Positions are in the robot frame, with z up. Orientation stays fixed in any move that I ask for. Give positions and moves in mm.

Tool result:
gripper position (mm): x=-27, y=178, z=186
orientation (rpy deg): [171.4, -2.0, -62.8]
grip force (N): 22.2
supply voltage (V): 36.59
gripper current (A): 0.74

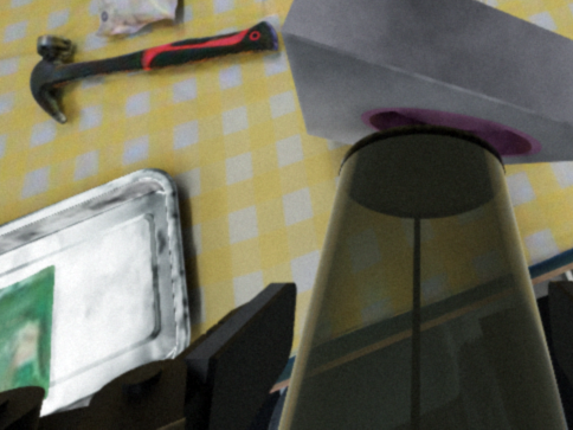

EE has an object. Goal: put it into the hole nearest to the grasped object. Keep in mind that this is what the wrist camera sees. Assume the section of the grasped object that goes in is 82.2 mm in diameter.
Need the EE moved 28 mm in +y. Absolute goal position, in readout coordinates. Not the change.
x=-27, y=206, z=186
